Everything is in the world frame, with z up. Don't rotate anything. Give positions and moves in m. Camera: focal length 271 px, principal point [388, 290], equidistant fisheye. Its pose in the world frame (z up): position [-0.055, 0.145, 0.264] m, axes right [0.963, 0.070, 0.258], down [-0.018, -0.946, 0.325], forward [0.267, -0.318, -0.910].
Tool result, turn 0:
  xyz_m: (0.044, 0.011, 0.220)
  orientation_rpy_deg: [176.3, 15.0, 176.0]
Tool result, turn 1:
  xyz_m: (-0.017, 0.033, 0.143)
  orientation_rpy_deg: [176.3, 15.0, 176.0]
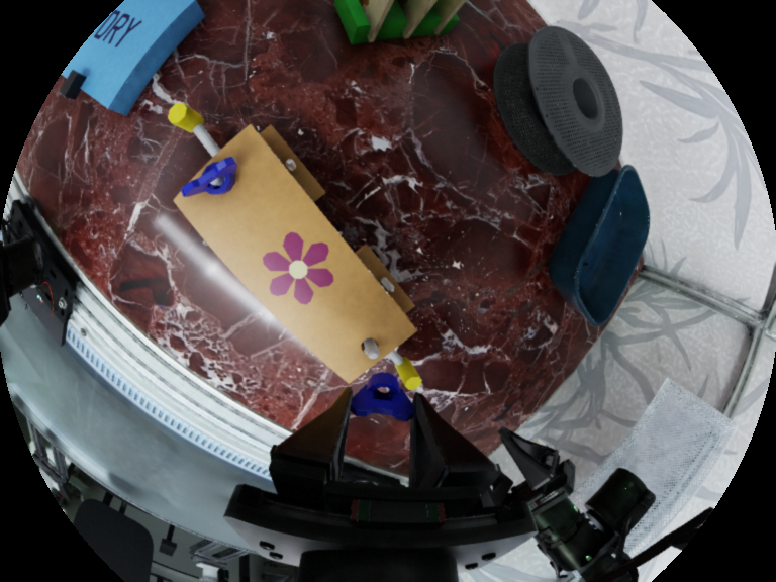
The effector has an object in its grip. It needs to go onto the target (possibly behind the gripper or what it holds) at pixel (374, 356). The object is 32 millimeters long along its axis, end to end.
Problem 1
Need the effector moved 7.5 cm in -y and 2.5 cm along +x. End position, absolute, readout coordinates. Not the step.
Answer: (0.008, -0.042, 0.143)
